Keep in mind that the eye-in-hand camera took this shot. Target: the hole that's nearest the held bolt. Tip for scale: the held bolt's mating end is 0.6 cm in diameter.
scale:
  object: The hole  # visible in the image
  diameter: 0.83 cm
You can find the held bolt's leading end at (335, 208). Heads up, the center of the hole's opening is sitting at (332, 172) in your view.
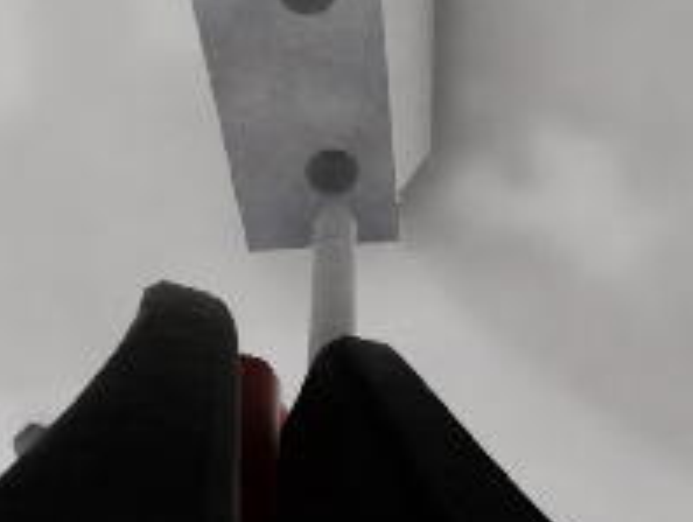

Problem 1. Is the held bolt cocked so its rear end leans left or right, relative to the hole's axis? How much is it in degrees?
0°
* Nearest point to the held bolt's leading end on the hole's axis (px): (330, 219)
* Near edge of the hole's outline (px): (333, 149)
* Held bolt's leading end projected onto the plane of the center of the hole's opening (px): (337, 161)
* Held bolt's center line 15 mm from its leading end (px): (333, 283)
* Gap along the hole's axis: 11.9 mm
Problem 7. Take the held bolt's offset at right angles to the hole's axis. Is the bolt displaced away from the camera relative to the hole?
No
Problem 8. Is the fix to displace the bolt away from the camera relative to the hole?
Yes
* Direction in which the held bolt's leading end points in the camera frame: [0.02, -0.77, 0.64]
